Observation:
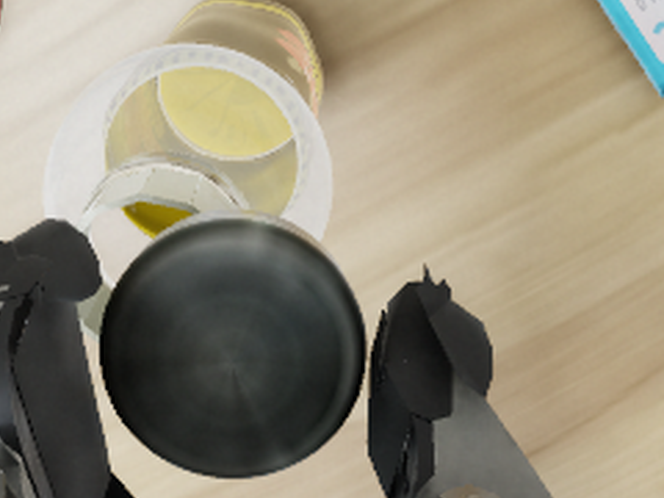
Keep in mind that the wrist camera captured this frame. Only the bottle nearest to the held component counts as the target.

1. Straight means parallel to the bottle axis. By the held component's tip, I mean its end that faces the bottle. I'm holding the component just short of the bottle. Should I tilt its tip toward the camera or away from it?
Toward the camera.

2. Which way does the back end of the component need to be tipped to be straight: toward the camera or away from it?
The back end needs to be tipped away from the camera.

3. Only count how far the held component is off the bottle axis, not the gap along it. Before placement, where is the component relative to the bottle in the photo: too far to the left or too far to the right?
It's too far to the right.

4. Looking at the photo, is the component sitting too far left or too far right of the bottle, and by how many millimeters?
Too far right, 16.6 mm
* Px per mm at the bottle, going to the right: 5.4
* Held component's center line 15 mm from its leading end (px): (232, 353)
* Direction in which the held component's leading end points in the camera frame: [-0.01, -0.12, 0.99]
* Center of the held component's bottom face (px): (235, 329)
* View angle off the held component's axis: 14°
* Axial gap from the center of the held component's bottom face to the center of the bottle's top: 11.2 mm
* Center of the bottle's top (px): (150, 284)
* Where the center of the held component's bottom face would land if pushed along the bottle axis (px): (239, 299)
